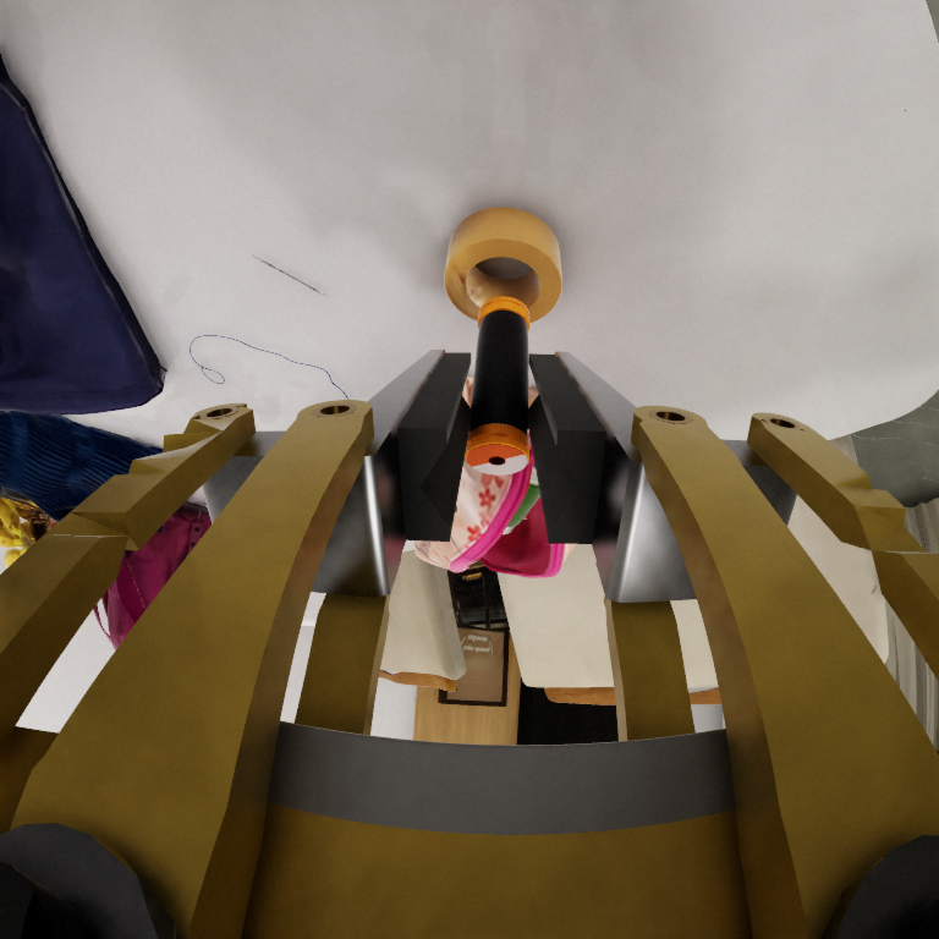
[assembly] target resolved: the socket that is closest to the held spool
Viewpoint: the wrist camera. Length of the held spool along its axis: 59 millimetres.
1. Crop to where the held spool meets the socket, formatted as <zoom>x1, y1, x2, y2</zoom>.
<zoom>350, 170, 650, 470</zoom>
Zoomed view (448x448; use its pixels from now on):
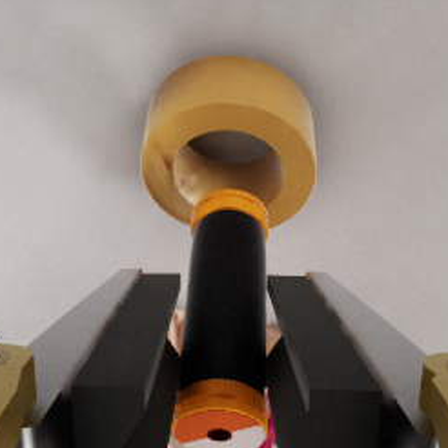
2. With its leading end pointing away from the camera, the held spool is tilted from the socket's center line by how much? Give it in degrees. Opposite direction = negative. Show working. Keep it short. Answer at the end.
If it were straight, the held spool would be seen about 46° from end-on
It's seen about 42° from end-on
Its tail end leans 46 - 42 = 4° closer to the camera, so its leading end points farther from the camera
=> 4
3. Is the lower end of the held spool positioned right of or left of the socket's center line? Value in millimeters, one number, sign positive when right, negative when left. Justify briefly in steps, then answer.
Leading end at (230, 216), socket at (228, 174)
Gap along the axis ≈ 14.1 mm
Pushed straight in, it lands at (231, 176)
Its miss has a component of 2.6 px right
Scale that way ≈ 4.08 px/mm
Offset = 2.6 / 4.08 = 0.6 mm
=> 0.6
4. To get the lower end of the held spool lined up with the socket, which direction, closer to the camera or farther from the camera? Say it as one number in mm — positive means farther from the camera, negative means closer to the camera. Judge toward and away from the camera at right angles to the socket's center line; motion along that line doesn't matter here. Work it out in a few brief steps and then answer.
Leading end at (230, 216), socket at (228, 174)
Gap along the axis ≈ 14.1 mm
Pushed straight in, it lands at (231, 176)
Its miss has a component of 1.4 px farther from the camera
Scale that way ≈ 2.95 px/mm
Offset = 1.4 / 2.95 = 0.5 mm
=> -0.5
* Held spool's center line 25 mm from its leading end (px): (226, 296)
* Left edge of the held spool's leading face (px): (192, 214)
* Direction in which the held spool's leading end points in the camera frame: [0.08, -0.88, 0.48]
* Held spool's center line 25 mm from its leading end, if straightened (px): (227, 301)
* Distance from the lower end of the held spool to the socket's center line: 0.8 mm
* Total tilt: 4°
